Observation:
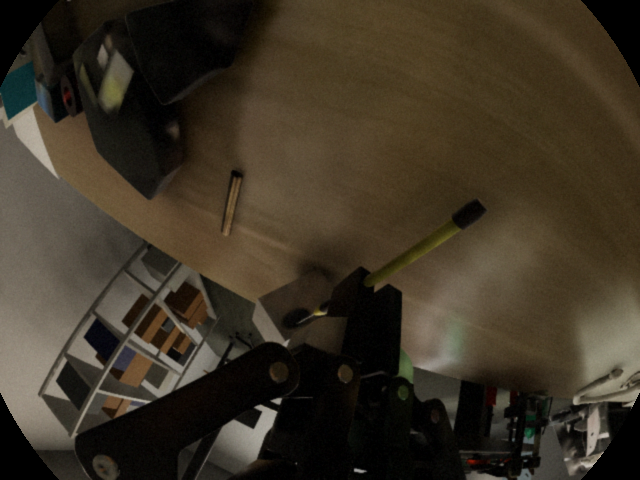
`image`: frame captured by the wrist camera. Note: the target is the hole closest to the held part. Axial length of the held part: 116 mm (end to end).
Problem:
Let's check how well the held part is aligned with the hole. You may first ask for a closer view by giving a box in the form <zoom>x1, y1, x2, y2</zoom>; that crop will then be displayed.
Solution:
<zoom>250, 270, 350, 370</zoom>
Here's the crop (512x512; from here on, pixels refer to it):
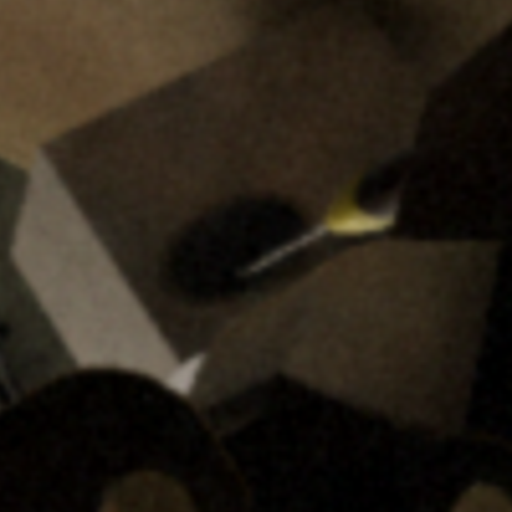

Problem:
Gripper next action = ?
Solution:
Swing the held part's tail end 12° left, pivoting on its leading end. Move the held part 1.9 mm right and 5.9 mm up in the image. Then push it straight in.

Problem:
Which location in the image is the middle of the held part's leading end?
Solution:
[233, 276]

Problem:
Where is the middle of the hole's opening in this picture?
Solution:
[238, 247]

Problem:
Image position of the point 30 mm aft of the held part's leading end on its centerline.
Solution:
[369, 201]

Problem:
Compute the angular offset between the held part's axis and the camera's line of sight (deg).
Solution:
30°

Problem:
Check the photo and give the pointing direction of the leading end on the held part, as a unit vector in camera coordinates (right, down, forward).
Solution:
[-0.51, 0.51, 0.69]

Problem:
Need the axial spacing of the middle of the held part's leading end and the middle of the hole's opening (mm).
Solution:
6.6 mm

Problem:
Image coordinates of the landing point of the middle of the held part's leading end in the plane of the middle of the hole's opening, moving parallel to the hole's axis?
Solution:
[220, 291]

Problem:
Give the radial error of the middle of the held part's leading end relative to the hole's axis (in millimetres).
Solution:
6.2 mm
